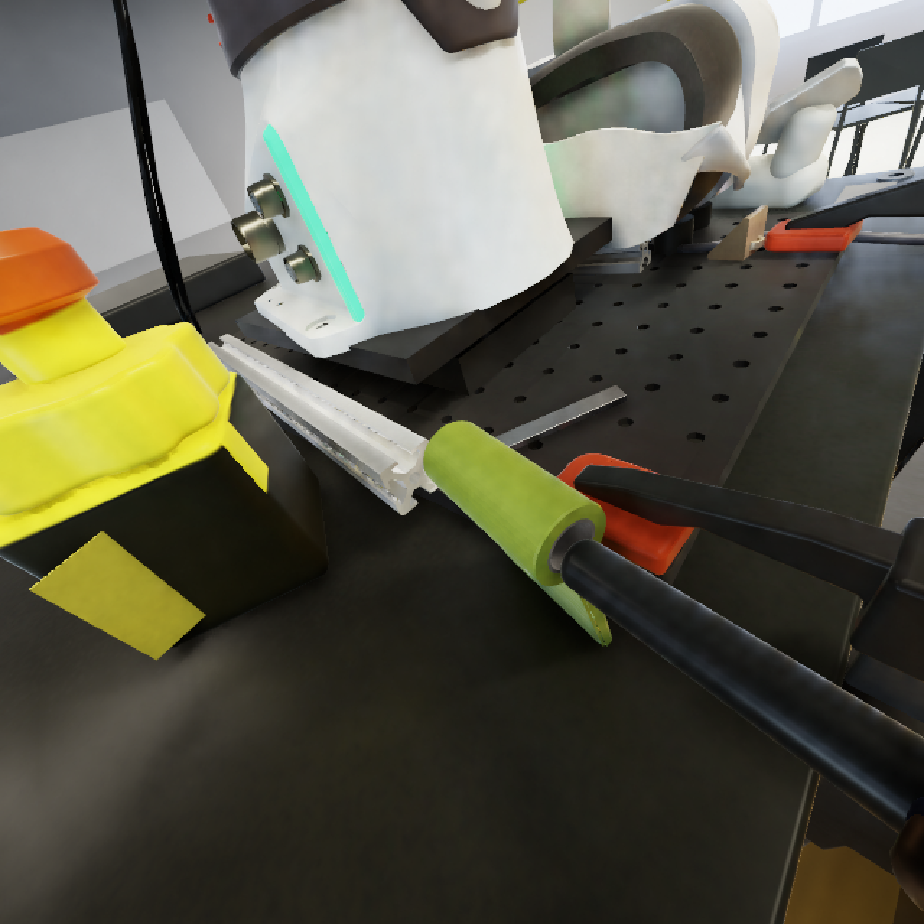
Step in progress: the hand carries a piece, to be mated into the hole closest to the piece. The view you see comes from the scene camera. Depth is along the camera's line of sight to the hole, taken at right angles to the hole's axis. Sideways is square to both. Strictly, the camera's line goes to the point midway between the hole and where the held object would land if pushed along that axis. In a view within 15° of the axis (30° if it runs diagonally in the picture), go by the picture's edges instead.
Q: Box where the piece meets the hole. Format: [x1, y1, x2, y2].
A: [530, 420, 780, 670]
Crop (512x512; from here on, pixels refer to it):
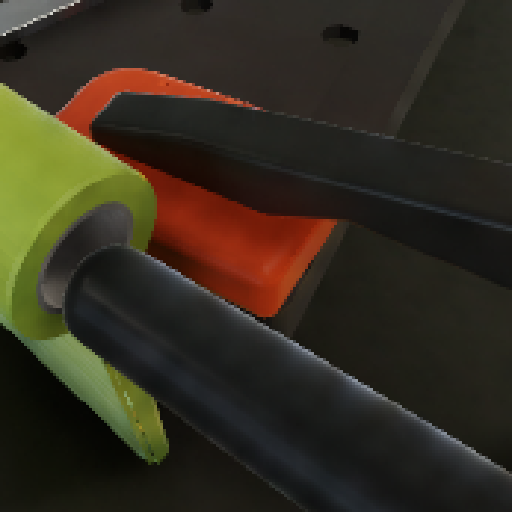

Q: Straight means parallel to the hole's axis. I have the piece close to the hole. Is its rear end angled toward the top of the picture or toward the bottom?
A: Top

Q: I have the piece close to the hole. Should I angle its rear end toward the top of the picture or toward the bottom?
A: Bottom

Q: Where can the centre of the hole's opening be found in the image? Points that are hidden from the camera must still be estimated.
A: (86, 259)

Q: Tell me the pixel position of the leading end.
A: (85, 280)

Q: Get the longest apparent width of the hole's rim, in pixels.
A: 117 px

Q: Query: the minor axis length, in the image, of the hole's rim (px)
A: 58 px

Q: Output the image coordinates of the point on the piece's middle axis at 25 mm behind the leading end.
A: (357, 462)

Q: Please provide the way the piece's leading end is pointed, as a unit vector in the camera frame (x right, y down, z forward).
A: [-0.58, -0.35, 0.74]

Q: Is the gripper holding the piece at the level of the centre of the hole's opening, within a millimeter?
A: yes

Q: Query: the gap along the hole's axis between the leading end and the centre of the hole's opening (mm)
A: 0.5 mm

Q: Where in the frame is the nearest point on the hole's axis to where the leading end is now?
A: (90, 262)

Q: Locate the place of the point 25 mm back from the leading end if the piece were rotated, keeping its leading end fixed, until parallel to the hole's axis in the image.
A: (341, 487)

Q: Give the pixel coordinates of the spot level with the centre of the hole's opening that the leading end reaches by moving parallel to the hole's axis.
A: (81, 276)

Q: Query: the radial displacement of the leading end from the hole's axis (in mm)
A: 2.1 mm

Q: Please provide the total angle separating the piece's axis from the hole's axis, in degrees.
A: 5°
